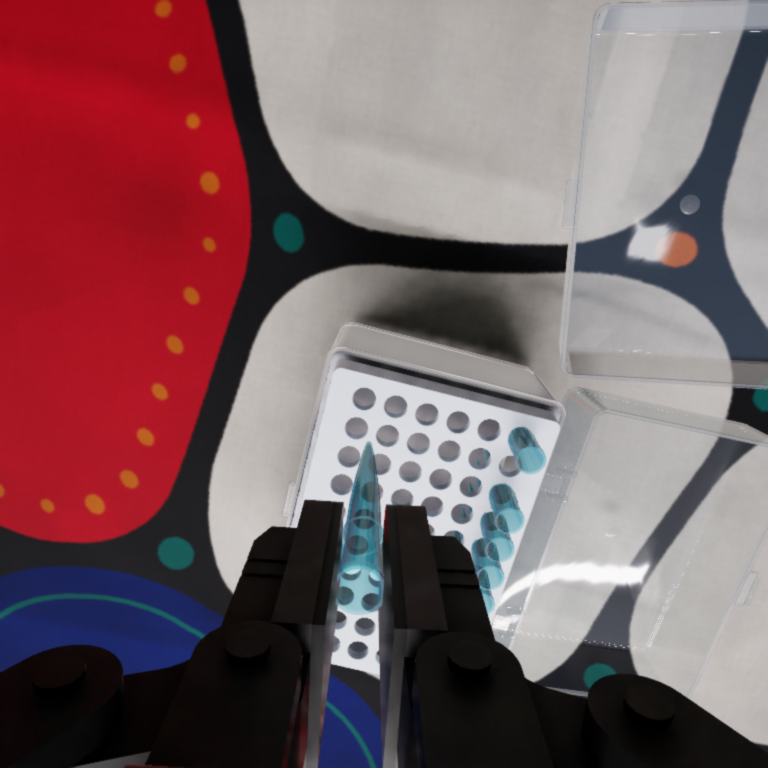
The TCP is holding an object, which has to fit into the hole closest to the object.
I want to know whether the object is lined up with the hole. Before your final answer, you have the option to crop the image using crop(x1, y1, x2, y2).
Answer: crop(280, 340, 440, 500)
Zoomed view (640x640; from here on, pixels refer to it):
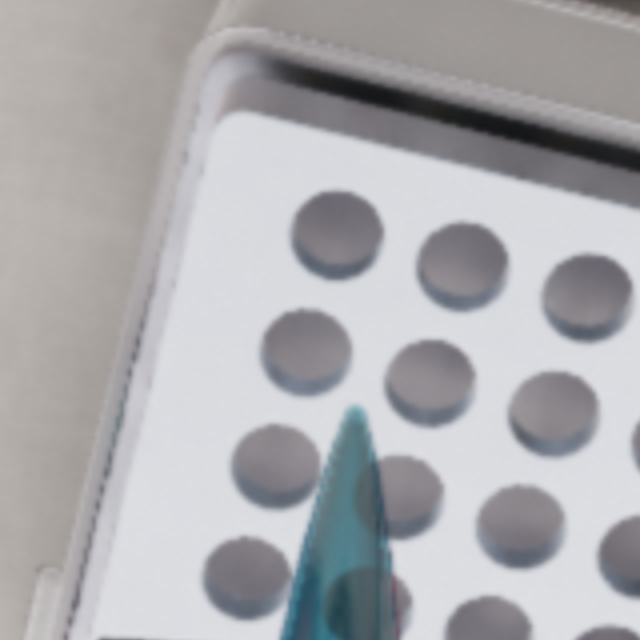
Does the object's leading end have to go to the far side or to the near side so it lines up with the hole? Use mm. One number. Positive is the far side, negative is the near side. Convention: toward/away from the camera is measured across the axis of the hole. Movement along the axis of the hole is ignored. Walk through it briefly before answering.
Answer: Leading end at (355,415), hole at (337,235)
Gap along the axis ≈ 42.4 mm
Pushed straight in, it lands at (376,219)
Its miss has a component of 20.4 px to the near side
Scale that way ≈ 11.72 px/mm
Offset = 20.4 / 11.72 = 1.7 mm
So: +1.7
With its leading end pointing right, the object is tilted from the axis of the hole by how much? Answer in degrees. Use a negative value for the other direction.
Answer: -1
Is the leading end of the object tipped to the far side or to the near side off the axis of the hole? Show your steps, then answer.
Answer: Leading end at (355,415)
30 mm back along its center line: (343,597)
If it were straight, that would be at (334,617)
The difference has a component of 21.1 px to the near side
At about 16.44 px/mm, that's 21.1 / 16.44 = 1.3 mm
Its tail end leans asin(1.3 / 30) = 2° that way, so its leading end points to the far side
So: far side
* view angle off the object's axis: 20°
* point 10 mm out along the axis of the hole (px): (331,274)
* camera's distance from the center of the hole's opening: 22.0 cm
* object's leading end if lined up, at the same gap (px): (308,433)
